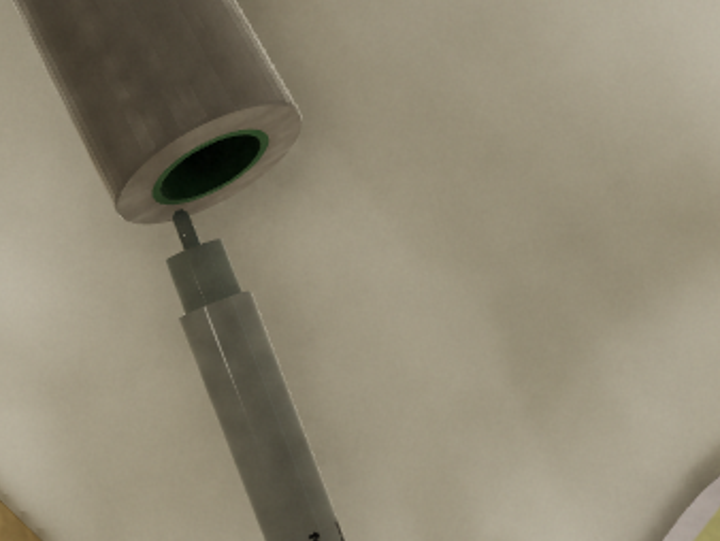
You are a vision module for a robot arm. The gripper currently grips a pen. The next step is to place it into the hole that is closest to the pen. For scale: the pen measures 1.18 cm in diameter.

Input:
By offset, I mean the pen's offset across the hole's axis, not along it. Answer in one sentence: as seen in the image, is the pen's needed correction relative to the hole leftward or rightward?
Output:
Its needed correction is rightward.
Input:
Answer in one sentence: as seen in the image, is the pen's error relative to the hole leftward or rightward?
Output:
Its error is leftward.
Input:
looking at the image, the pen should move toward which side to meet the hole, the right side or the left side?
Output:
the right side
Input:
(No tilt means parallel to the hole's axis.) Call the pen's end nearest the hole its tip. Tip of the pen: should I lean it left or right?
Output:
Left.
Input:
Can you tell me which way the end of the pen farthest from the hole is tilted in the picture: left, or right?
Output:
Left
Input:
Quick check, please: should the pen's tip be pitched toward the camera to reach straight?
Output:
No
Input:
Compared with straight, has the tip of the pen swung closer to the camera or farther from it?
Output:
closer
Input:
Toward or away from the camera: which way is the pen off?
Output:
Away from the camera
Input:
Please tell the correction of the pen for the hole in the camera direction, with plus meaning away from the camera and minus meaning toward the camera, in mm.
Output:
-2.0 mm
